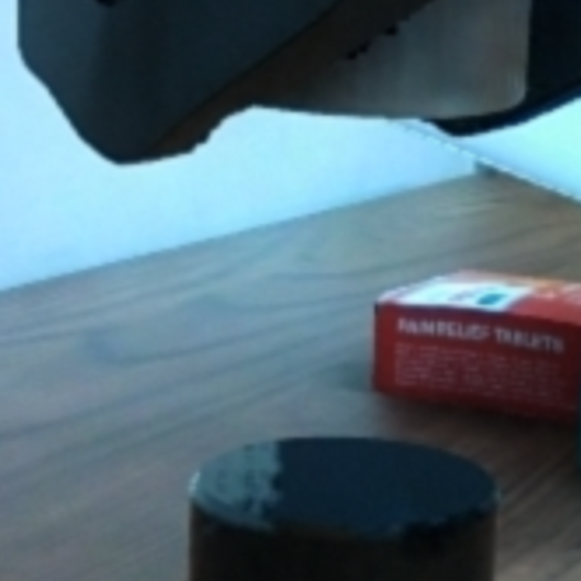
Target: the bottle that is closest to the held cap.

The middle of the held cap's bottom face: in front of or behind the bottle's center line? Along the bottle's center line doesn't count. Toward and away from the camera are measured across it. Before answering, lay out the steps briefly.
Bottom at (338, 79), bottle at (349, 477)
Gap along the axis ≈ 32.0 mm
Pushed straight on, it lands at (320, 455)
Its miss has a component of 21.3 px away from the viewer
Scale that way ≈ 3.57 px/mm
Offset = 21.3 / 3.57 = 6.0 mm
Final answer: behind

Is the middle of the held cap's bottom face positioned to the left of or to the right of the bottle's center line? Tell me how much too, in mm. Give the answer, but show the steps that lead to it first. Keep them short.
Bottom at (338, 79), bottle at (349, 477)
Gap along the axis ≈ 32.0 mm
Pushed straight on, it lands at (320, 455)
Its miss has a component of 30.0 px to the left
Scale that way ≈ 12.16 px/mm
Offset = 30.0 / 12.16 = 2.5 mm
Final answer: 2.5 mm left

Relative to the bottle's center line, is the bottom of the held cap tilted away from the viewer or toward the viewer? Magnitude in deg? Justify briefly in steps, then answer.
If it were straight, the held cap would be seen about 85° from end-on
It's seen about 80° from end-on
Its upper end leans 85 - 80 = 5° toward the viewer, so its bottom points away from the viewer
Final answer: 5° away
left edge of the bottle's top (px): (189, 472)
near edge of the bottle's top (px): (347, 528)
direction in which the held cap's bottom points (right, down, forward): [-0.11, 0.94, 0.31]
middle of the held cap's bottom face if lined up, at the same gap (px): (369, 88)
